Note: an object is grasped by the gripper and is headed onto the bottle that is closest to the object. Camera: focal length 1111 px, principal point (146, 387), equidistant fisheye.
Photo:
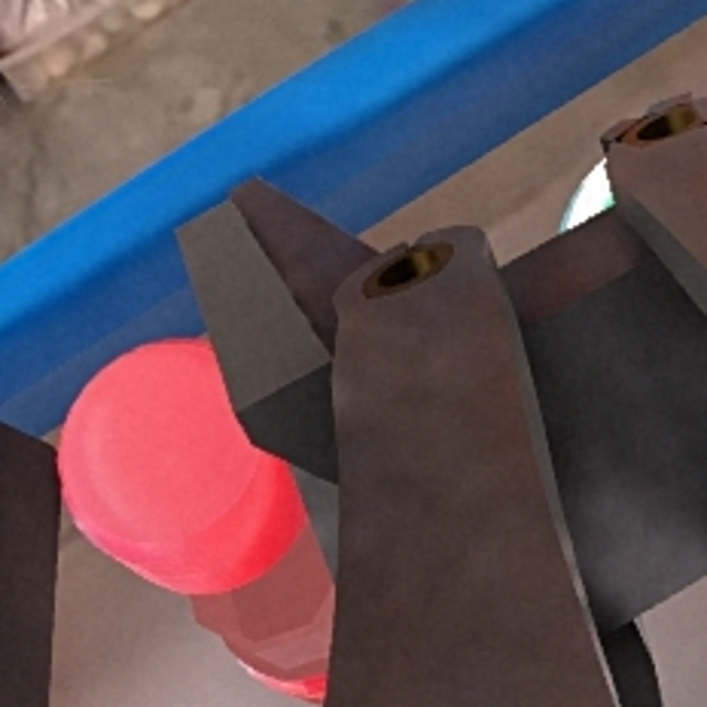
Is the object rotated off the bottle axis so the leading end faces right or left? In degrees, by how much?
Left, 2°
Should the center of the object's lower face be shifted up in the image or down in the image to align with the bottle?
Down
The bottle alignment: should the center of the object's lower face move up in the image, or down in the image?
Down
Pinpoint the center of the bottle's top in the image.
(264, 565)
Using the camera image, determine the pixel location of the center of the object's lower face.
(206, 488)
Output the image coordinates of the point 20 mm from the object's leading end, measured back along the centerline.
(158, 438)
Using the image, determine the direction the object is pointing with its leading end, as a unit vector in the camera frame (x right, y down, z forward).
[0.33, 0.37, 0.87]
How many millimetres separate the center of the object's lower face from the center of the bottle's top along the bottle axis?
4.9 mm
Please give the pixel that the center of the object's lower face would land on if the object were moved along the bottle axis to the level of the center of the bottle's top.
(218, 498)
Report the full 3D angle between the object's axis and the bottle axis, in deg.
2°
